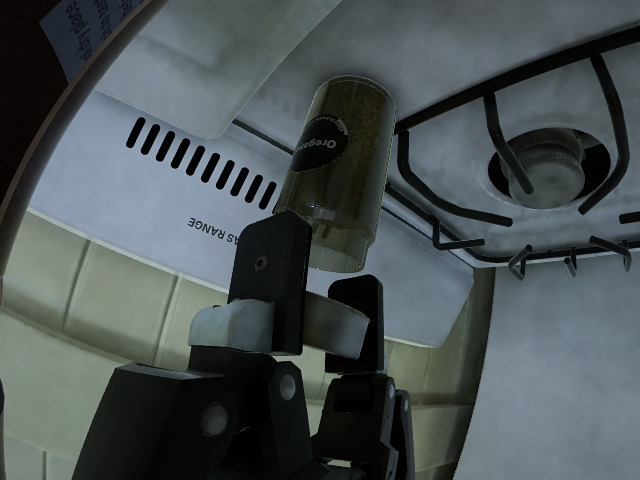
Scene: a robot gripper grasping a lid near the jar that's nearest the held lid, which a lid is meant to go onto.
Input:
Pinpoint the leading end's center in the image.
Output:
(303, 302)
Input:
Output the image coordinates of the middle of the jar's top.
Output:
(316, 258)
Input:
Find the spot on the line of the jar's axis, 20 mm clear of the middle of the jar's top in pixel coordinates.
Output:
(304, 305)
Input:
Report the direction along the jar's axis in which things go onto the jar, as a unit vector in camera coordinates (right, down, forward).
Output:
[0.24, -0.92, 0.31]
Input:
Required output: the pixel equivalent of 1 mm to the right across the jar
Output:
2.4
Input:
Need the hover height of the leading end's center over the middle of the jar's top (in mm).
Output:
21.1
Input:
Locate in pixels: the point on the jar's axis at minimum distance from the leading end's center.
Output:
(303, 307)
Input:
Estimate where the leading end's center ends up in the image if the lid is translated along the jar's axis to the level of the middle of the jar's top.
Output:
(318, 243)
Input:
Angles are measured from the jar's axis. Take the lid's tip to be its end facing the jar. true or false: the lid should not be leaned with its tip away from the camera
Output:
true
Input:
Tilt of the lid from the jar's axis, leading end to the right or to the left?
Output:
right
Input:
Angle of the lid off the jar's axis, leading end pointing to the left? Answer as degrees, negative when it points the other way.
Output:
-3
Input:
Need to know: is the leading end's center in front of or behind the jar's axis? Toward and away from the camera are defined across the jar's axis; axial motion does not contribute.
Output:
in front
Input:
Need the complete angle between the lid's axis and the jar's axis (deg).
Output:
4
